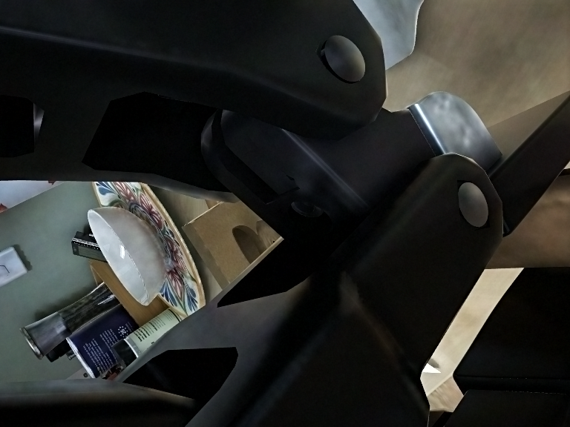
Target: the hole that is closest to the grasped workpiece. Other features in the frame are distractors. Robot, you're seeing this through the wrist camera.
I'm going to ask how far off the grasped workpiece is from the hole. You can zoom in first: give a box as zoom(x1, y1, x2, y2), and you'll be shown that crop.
zoom(200, 190, 300, 290)
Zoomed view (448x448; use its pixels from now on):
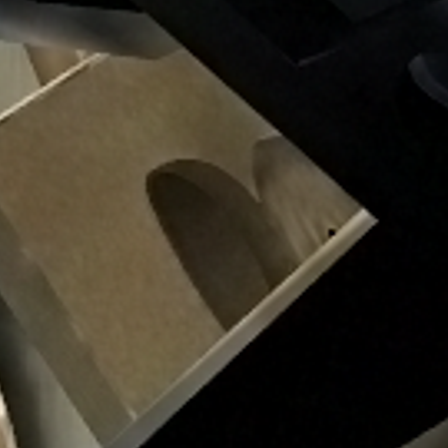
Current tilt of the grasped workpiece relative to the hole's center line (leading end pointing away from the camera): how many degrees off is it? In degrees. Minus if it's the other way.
13
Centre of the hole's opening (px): [237, 259]
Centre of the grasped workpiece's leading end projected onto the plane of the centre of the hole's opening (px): [226, 256]
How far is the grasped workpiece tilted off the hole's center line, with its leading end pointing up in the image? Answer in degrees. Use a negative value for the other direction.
3
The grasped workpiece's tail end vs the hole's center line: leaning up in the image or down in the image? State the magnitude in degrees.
Down, 3 degrees
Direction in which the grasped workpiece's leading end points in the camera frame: [-0.31, 0.08, 0.95]
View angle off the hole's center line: 27 degrees
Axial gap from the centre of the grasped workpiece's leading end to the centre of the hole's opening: 0.026 m
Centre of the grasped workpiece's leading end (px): [319, 230]
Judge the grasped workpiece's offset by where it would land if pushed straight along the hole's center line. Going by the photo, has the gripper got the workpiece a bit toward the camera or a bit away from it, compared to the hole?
A bit toward the camera, 1 mm.
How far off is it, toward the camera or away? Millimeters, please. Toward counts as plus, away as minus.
+1 mm
